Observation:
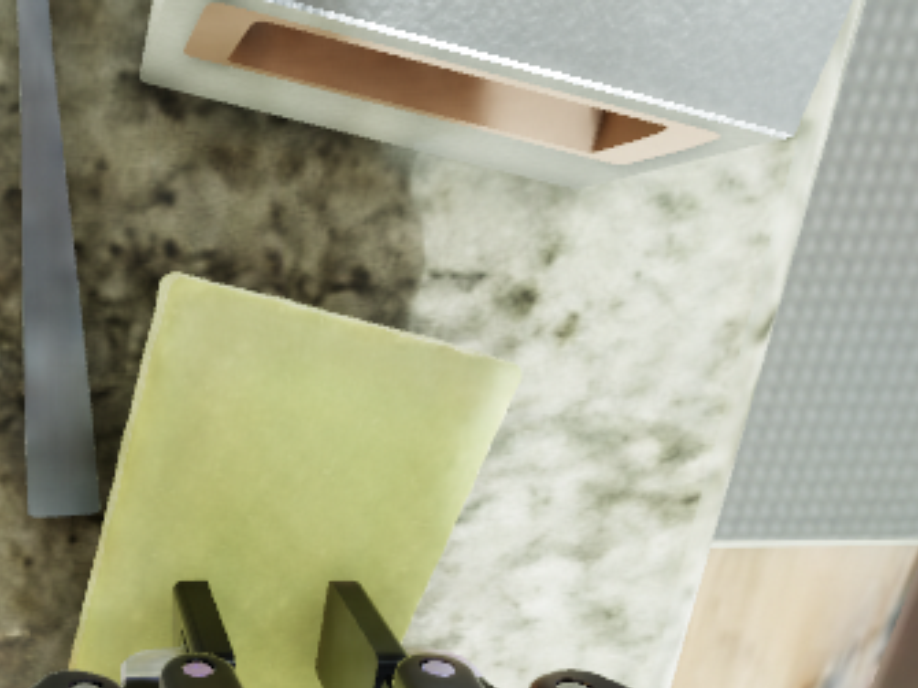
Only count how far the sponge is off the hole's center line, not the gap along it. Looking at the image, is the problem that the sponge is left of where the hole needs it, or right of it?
It's left of it.
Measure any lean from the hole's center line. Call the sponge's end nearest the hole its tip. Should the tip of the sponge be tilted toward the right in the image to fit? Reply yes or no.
no
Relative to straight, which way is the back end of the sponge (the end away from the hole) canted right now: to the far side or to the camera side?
Far side
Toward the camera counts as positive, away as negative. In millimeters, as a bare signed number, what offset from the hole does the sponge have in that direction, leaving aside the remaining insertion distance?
-4.6
